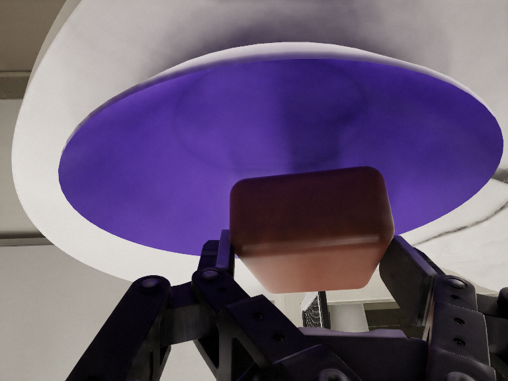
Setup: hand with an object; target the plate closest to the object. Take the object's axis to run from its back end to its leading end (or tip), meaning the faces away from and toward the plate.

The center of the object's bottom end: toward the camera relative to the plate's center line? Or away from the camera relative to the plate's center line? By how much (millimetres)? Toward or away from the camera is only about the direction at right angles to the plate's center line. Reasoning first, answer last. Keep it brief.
Leading end at (307, 210), plate at (275, 205)
Gap along the axis ≈ 0.8 mm
Pushed straight in, it lands at (307, 209)
Its miss has a component of 7.1 px away from the camera
Scale that way ≈ 0.73 px/mm
Offset = 7.1 / 0.73 = 9.7 mm
So: away, 9.7 mm
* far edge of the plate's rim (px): (285, 255)
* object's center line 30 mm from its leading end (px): (313, 266)
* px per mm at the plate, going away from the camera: 0.8
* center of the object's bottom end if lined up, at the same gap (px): (275, 206)
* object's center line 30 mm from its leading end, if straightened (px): (314, 266)
